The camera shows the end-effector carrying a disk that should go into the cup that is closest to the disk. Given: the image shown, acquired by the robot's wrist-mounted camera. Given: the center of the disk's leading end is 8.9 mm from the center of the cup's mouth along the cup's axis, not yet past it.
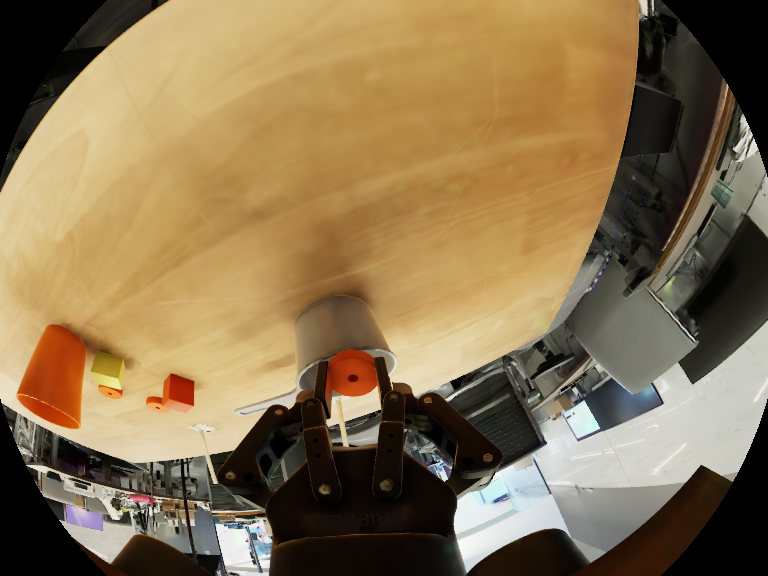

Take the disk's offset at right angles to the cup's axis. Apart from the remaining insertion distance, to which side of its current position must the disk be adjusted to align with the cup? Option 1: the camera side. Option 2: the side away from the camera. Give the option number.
2
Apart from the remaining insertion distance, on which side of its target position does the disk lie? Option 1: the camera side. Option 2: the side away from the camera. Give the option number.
1
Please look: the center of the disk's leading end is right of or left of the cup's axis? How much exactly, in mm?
right, 5.3 mm
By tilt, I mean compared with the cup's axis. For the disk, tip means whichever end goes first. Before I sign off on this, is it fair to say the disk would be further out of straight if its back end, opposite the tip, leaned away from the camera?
No
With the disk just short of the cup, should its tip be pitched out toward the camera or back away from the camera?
Out toward the camera
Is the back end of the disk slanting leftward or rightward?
It slants leftward.
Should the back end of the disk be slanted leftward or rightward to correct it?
It should be slanted rightward.
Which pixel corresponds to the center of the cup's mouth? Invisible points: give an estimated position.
(347, 377)
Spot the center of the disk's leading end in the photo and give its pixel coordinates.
(353, 369)
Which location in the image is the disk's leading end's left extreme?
(328, 373)
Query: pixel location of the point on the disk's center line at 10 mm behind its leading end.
(353, 378)
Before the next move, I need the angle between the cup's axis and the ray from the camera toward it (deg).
65.7°
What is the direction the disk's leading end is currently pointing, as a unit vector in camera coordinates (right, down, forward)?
[-0.11, -0.39, 0.92]
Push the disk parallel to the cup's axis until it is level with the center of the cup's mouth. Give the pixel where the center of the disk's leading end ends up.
(349, 359)
